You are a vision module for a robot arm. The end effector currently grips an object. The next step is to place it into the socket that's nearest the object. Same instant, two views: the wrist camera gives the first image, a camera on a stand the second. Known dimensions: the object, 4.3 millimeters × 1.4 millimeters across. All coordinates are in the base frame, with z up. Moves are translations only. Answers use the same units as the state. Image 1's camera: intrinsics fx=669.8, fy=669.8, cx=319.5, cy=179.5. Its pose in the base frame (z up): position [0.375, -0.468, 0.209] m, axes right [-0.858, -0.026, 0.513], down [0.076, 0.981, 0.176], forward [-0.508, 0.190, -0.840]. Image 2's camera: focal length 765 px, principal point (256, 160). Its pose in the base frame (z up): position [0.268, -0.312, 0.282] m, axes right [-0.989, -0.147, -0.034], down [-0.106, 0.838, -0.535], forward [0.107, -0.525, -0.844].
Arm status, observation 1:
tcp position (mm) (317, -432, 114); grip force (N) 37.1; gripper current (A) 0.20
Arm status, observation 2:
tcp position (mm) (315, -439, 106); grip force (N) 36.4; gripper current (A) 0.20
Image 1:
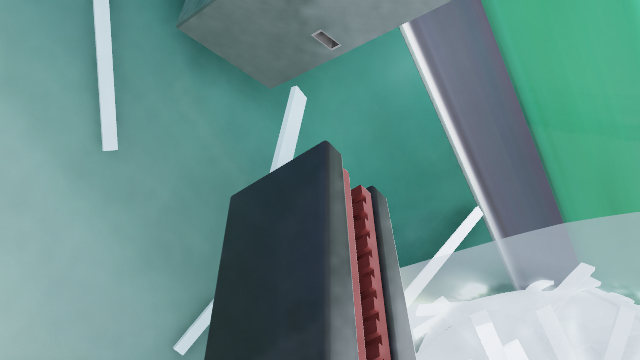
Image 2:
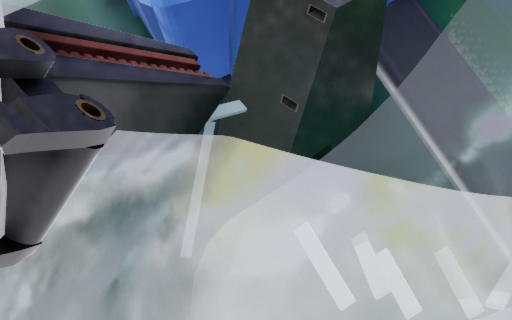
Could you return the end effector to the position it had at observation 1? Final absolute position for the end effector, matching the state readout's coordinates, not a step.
(317, -432, 114)
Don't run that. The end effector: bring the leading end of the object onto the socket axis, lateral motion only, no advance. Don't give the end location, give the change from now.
(-5, 5, -4)
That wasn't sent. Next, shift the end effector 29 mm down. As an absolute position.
(315, -439, 77)
